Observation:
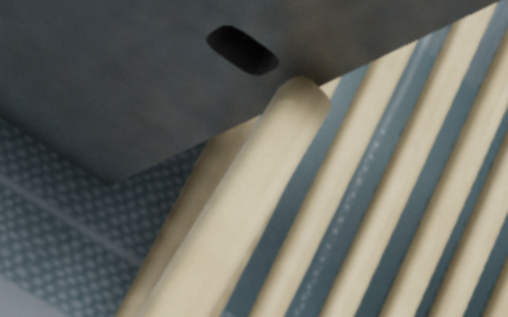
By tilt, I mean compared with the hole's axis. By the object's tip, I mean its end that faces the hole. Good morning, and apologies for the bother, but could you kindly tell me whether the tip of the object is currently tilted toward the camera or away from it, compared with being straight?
Away

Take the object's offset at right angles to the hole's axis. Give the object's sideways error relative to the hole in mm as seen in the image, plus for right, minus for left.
+8.7 mm

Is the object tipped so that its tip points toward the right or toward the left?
Its tip points toward the right.

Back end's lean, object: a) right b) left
b

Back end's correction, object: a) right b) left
a
